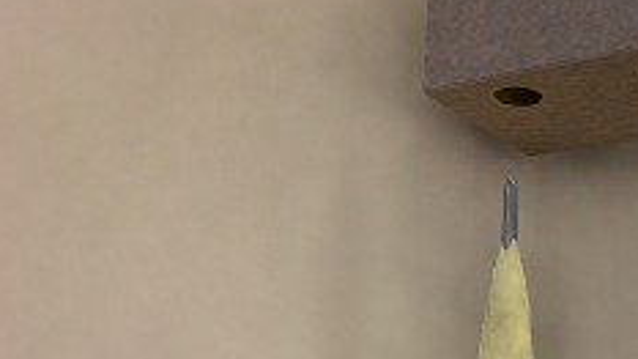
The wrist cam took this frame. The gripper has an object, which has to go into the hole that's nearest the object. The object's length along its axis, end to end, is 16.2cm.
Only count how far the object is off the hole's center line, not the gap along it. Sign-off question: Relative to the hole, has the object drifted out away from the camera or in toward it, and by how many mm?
In toward the camera, 7.7 mm
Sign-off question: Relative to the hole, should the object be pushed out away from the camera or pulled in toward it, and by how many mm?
Out away from the camera, 7.7 mm
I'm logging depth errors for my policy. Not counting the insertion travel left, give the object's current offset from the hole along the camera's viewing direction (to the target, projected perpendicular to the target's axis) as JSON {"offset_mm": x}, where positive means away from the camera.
{"offset_mm": -7.7}
